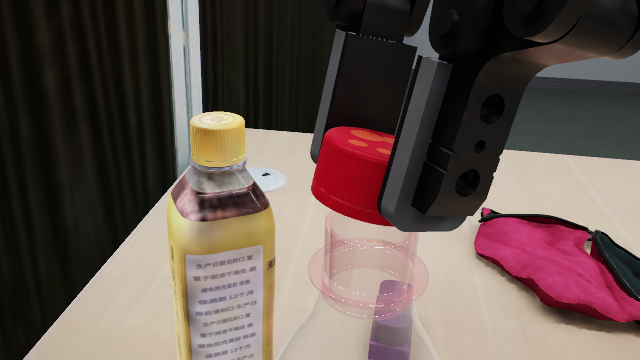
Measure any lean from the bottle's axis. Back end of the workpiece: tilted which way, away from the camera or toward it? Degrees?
Away from the camera, 7°

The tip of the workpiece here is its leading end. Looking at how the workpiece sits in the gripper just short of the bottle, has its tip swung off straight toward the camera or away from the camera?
Its tip has swung 7° toward the camera.

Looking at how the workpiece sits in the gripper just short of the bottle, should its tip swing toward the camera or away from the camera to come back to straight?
Its tip should swing 7° away from the camera.

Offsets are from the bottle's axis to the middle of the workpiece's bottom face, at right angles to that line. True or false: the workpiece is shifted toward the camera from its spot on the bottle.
True

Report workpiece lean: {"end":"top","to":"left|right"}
{"end":"top","to":"right"}

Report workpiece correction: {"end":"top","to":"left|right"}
{"end":"top","to":"left"}

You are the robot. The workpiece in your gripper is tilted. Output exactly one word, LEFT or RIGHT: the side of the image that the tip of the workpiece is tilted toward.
LEFT

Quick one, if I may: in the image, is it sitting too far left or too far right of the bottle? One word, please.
left
